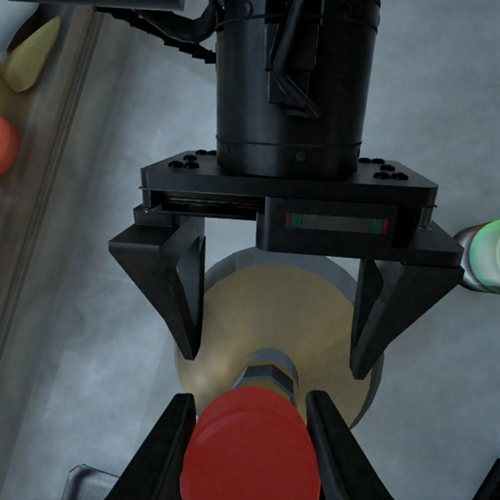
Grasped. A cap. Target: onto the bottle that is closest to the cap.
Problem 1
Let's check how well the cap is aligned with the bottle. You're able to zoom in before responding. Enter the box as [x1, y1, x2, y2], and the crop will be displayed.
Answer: [100, 270, 330, 500]
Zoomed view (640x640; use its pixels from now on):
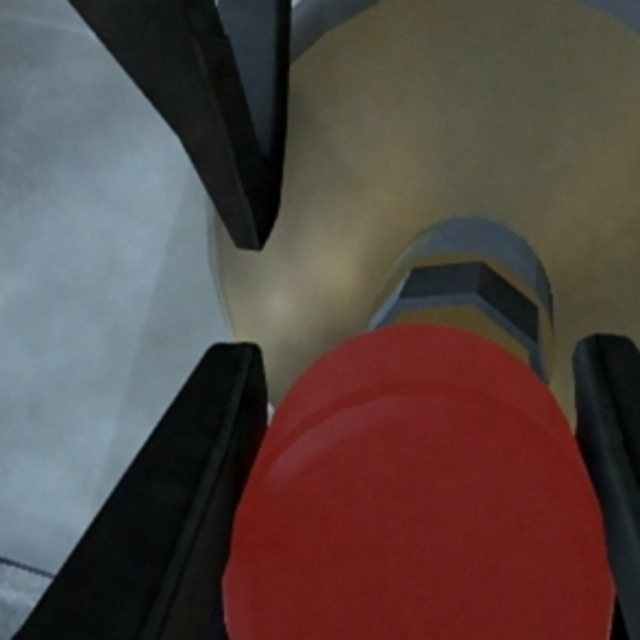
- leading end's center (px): (419, 482)
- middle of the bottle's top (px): (448, 393)
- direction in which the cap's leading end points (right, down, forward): [0.00, 0.08, 1.00]
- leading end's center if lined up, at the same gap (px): (421, 513)
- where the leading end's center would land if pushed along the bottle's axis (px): (446, 369)

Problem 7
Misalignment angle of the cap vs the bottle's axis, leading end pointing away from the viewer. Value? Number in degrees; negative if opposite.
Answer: 3

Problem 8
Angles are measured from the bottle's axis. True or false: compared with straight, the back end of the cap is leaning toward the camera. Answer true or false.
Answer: true

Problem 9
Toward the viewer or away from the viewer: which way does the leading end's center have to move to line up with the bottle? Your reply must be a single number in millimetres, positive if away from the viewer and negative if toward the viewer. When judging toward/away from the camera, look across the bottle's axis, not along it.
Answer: 2.9

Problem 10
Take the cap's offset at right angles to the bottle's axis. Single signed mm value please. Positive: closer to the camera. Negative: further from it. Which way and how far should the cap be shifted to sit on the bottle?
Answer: -2.9

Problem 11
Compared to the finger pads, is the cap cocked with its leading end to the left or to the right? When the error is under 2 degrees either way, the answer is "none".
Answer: none

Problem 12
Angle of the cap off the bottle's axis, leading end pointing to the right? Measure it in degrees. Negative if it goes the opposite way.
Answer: -6

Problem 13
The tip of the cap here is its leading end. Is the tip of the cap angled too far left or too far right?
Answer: Too far left
